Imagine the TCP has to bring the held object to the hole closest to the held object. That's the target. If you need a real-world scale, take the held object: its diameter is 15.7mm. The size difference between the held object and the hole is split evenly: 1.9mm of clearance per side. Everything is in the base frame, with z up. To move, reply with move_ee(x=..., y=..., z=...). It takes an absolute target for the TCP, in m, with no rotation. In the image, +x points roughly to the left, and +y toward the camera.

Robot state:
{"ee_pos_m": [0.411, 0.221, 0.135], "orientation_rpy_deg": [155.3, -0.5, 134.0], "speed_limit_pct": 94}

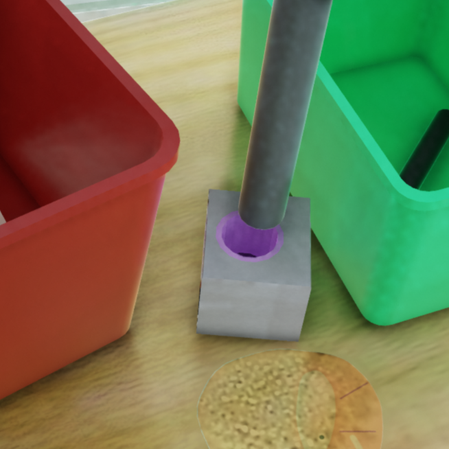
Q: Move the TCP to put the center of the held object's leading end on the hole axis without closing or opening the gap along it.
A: move_ee(x=0.414, y=0.224, z=0.135)
